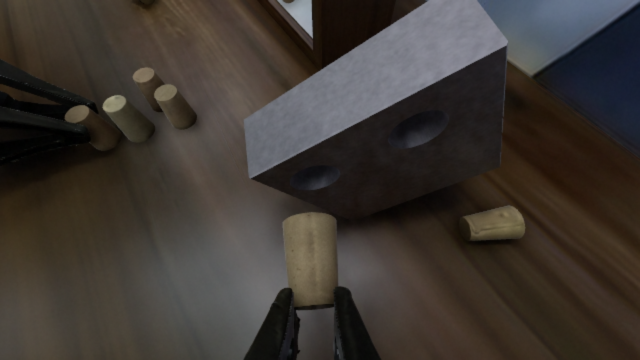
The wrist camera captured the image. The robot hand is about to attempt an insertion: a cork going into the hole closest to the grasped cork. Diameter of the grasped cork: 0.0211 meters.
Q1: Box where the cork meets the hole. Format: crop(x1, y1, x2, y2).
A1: crop(200, 90, 440, 330)
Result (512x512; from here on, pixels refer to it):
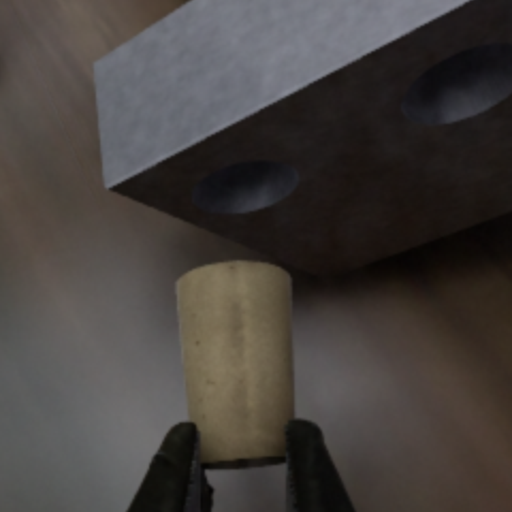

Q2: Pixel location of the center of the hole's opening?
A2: (245, 189)

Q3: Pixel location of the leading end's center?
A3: (233, 283)

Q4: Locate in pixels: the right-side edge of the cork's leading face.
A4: (290, 277)

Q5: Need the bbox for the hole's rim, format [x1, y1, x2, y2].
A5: [191, 160, 298, 214]

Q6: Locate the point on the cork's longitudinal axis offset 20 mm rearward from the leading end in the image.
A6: (240, 396)

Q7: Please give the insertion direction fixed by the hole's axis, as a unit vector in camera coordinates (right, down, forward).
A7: [-0.19, -0.88, 0.44]

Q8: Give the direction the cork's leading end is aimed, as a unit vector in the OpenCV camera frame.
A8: [-0.08, -0.86, 0.50]

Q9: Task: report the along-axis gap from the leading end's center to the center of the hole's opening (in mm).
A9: 19

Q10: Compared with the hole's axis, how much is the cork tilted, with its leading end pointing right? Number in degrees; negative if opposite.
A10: +7

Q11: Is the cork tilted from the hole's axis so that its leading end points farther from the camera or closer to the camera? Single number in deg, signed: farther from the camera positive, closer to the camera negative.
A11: +4

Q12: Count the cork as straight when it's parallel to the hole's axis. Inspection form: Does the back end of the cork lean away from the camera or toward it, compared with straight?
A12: The back end leans 4° toward the camera.

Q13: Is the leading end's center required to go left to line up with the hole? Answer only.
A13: No

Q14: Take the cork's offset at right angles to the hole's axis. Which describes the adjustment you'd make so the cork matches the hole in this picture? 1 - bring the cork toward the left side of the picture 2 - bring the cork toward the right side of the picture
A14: 2
